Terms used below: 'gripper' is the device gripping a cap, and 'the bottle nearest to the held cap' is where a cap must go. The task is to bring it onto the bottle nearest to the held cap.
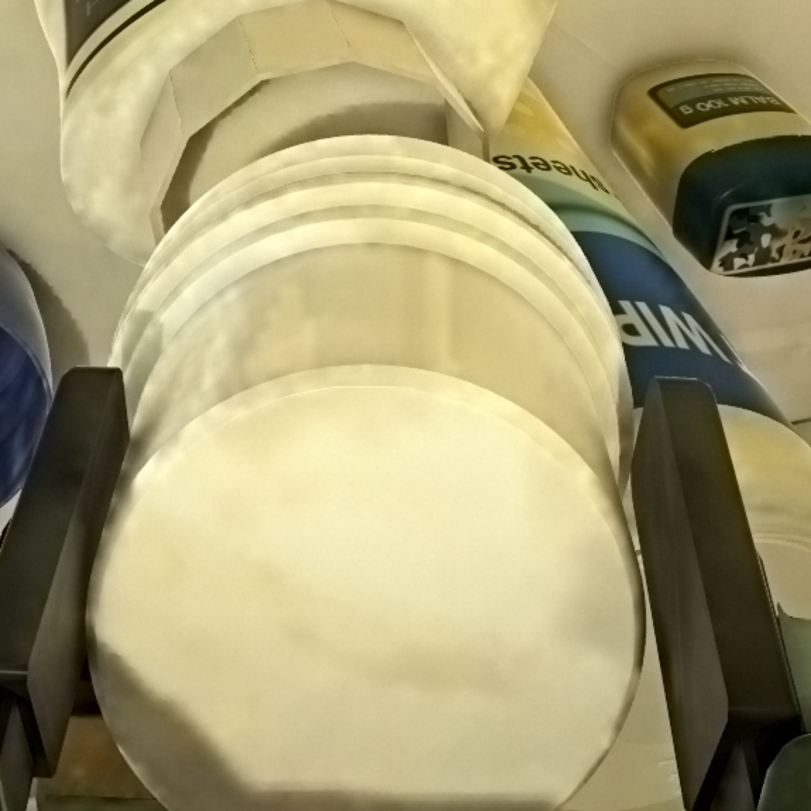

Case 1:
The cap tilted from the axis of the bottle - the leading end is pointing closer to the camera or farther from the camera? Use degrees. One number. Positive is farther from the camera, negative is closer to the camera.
+18
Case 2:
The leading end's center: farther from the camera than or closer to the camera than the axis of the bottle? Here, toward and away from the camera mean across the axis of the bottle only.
Closer
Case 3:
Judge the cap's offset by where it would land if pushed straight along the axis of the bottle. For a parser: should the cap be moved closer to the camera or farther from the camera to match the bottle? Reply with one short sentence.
It should be moved farther from the camera.
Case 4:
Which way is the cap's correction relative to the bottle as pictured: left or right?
Right
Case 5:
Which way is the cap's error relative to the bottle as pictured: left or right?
Left
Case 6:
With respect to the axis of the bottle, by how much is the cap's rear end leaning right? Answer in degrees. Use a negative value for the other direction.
-8
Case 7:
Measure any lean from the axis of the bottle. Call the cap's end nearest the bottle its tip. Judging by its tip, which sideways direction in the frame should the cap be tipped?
Left
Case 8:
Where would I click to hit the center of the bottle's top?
x=328, y=213
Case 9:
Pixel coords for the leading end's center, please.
x=364, y=360
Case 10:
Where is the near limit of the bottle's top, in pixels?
x=278, y=66
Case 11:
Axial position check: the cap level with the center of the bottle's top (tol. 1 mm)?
No
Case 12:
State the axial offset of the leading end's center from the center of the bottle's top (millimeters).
40 mm
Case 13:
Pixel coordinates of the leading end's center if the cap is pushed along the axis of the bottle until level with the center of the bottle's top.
x=314, y=213
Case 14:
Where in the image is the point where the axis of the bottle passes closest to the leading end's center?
x=381, y=360
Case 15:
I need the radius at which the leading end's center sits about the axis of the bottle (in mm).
3 mm
